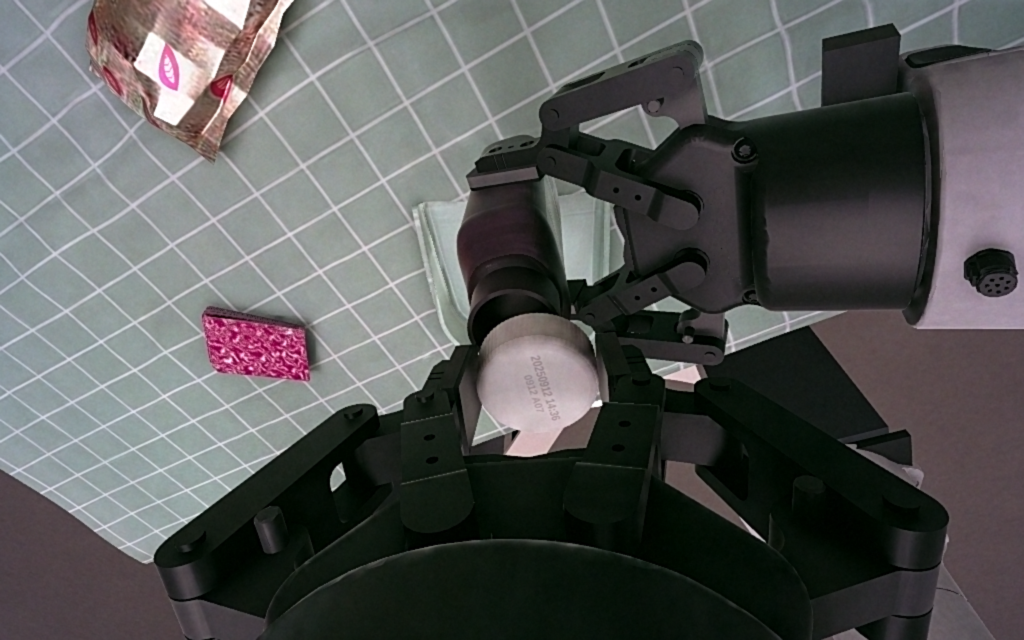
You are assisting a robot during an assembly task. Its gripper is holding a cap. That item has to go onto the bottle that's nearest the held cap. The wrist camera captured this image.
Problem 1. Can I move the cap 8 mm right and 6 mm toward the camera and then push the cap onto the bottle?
No. That move goes the wrong way. Shift the cap 8 mm left and 6 mm toward the camera. Then slide it straight on.
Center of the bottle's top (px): (514, 330)
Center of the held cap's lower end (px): (536, 361)
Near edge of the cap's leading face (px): (538, 312)
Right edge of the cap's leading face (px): (595, 362)
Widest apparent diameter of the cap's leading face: 117 px
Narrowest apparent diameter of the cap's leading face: 93 px
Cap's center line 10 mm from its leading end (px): (537, 379)
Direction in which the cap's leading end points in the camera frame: [0.02, -0.54, 0.84]
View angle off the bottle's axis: 34 degrees
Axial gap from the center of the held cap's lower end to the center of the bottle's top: 11 mm
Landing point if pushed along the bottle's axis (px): (536, 343)
